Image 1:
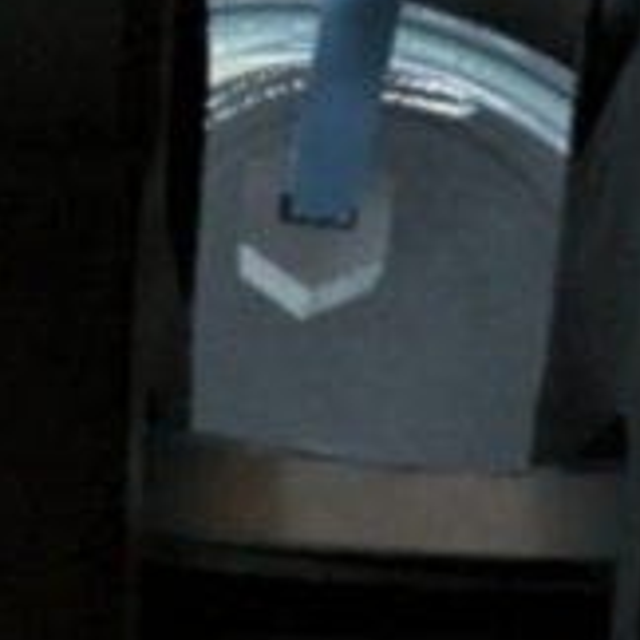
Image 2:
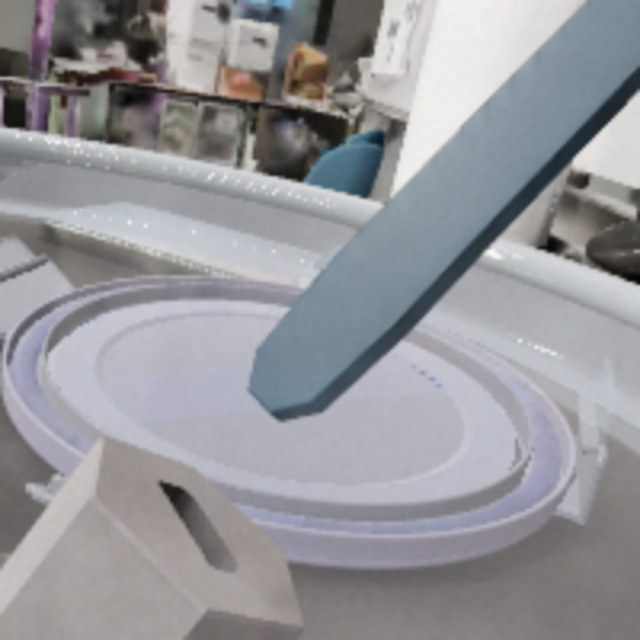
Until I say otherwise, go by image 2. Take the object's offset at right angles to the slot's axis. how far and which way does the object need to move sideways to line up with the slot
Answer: 2.4 mm right

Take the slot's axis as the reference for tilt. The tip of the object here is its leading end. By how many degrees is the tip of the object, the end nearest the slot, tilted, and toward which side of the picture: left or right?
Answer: 6° to the left

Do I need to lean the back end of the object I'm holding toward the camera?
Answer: Yes.

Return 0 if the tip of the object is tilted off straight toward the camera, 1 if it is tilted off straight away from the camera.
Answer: 0

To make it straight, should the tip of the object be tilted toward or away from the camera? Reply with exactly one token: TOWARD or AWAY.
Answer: AWAY

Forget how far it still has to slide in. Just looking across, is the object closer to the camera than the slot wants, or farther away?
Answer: closer
